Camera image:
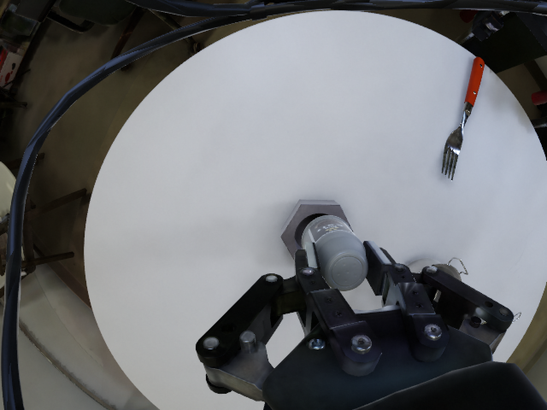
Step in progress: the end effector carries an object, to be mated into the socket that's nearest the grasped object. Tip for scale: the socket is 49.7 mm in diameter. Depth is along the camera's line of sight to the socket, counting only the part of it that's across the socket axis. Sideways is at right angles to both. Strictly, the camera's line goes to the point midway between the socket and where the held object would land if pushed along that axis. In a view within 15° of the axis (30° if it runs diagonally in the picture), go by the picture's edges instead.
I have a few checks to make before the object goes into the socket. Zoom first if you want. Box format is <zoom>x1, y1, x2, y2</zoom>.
<zoom>260, 160, 390, 290</zoom>
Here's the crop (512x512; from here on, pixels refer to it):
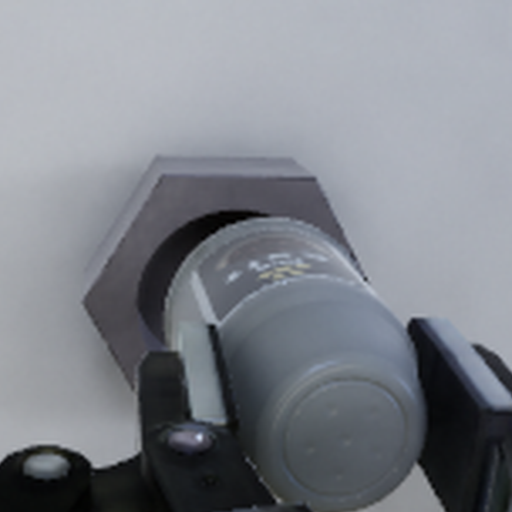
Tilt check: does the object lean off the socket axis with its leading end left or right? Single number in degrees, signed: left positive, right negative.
1.4
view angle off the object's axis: 18.3 deg
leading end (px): (265, 317)
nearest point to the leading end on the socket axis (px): (253, 349)
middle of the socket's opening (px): (233, 305)
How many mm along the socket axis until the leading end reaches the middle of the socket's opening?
Can't tell exactly at this size: probably 19 to 44 mm. A closer look would help.
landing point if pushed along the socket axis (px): (244, 276)
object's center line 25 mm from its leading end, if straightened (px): (286, 356)
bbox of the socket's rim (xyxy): [136, 209, 328, 394]
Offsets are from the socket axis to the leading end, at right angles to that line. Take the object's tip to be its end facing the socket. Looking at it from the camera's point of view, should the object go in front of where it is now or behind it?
behind
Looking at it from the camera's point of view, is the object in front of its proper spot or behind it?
front
